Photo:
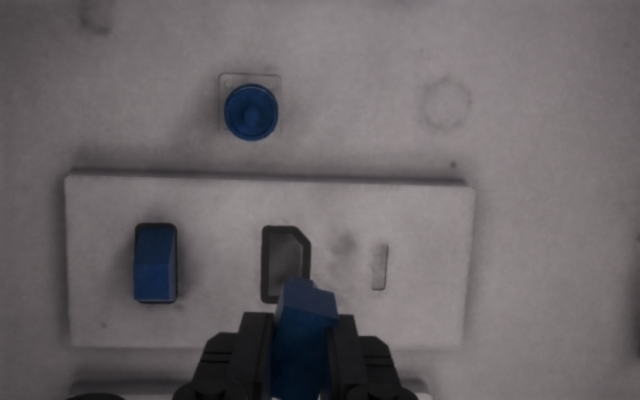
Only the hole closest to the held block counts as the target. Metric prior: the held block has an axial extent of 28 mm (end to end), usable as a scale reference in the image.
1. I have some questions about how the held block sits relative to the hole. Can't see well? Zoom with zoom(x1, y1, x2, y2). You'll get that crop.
zoom(170, 190, 360, 380)
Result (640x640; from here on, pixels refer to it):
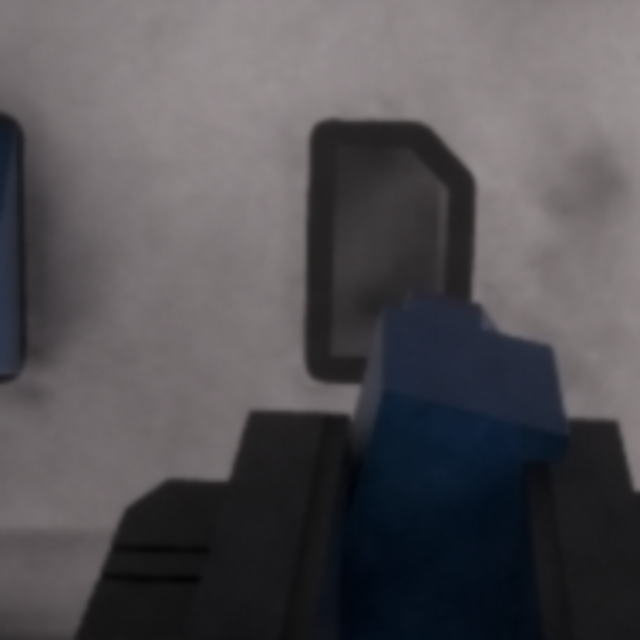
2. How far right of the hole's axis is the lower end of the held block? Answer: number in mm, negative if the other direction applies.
1.6
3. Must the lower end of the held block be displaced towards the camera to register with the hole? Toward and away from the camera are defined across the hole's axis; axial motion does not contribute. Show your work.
Leading end at (434, 408), hole at (390, 253)
Gap along the axis ≈ 27.5 mm
Pushed straight in, it lands at (414, 293)
Its miss has a component of 42.7 px away from the camera
Scale that way ≈ 11.02 px/mm
Offset = 42.7 / 11.02 = 3.9 mm
So: Yes
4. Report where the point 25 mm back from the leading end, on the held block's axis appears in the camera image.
(432, 546)
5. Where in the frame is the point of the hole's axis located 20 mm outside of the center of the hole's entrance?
(401, 330)
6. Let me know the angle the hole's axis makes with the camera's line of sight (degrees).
17°
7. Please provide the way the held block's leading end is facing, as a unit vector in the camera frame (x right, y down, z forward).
[-0.02, -0.20, 0.98]
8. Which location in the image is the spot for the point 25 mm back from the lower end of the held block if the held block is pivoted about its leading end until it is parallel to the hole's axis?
(458, 548)
